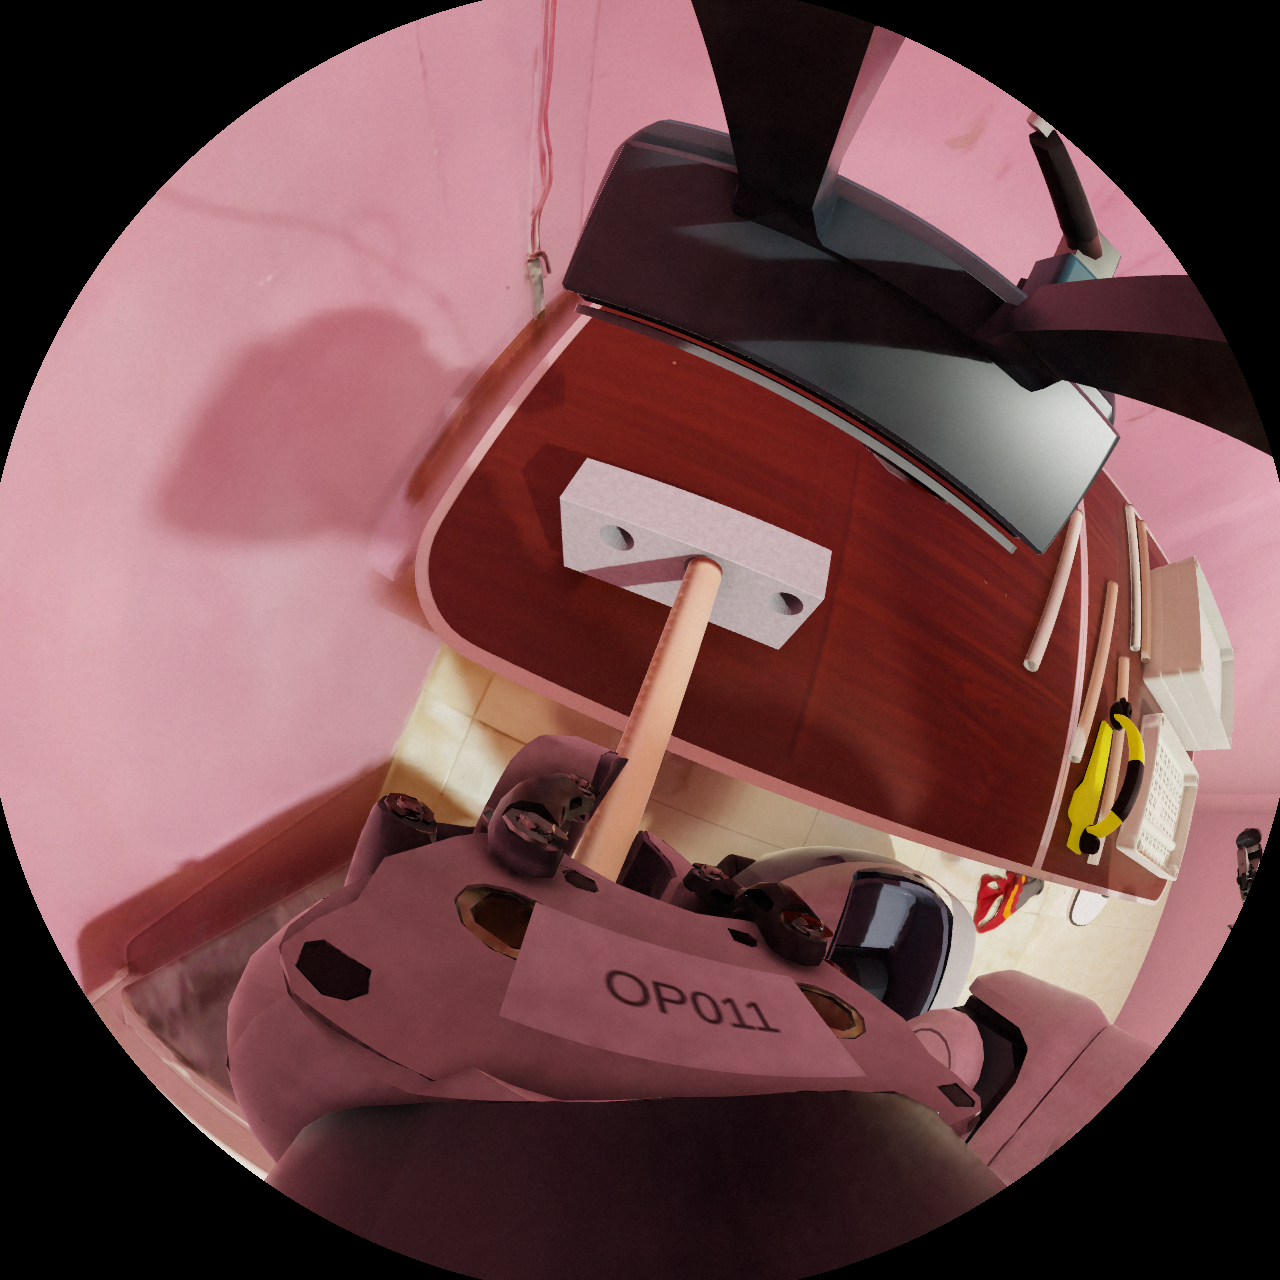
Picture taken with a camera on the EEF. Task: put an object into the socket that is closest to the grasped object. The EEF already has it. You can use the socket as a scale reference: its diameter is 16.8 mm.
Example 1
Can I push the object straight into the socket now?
No. Tilt the object's back end 6° away from the viewer, pivoting on its leading end. Move the object 1.5 mm to the left and 5.2 mm away from the viewer. Then push it straight in.
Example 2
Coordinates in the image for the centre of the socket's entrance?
(701,570)
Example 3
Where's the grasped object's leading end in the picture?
(705,569)
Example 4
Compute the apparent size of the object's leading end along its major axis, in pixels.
36
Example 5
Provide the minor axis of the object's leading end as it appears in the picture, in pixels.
24
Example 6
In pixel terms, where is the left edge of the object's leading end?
(688,563)
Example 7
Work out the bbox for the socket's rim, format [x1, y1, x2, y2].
[683, 557, 719, 582]
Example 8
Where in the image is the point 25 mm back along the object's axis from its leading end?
(690,614)
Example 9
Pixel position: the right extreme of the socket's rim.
(719,576)
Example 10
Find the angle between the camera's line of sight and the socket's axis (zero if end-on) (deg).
54
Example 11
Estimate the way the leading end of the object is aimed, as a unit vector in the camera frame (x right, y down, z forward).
[0.33, -0.79, 0.52]
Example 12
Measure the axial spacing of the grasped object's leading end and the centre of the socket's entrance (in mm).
3.0
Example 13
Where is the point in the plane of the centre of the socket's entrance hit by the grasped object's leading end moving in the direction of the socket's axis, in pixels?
(707,564)
